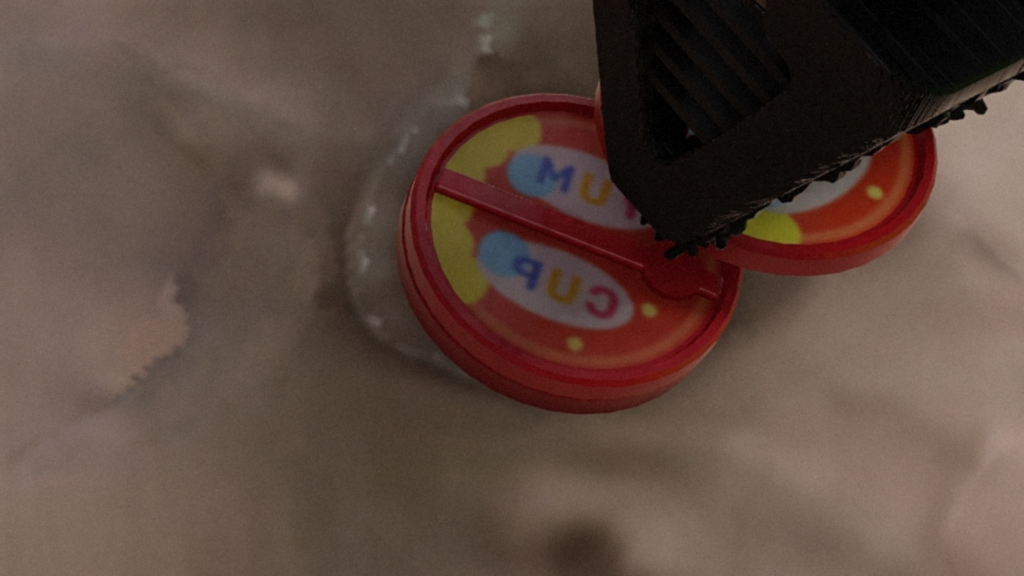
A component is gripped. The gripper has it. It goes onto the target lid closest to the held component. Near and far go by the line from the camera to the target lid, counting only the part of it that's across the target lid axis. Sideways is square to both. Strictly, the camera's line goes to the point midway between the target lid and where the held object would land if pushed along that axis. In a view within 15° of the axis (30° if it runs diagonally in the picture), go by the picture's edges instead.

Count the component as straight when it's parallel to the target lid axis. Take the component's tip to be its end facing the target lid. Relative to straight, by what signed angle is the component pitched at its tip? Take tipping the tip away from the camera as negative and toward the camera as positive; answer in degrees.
+2.8°
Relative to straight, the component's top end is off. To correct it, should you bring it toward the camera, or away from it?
toward
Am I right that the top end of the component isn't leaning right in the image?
Yes
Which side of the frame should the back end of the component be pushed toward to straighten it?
Right
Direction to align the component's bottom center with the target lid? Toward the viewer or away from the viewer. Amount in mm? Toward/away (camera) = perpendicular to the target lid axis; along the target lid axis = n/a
21.1 mm toward
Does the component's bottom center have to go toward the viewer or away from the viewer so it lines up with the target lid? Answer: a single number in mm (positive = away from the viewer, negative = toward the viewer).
-21.1
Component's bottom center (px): (762, 135)
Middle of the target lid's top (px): (581, 231)
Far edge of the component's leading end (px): (819, 32)
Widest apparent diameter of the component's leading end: 348 px
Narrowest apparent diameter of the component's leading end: 248 px
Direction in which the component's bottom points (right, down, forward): [-0.20, 0.58, 0.79]
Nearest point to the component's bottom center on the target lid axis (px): (607, 180)
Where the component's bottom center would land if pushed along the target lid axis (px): (731, 186)
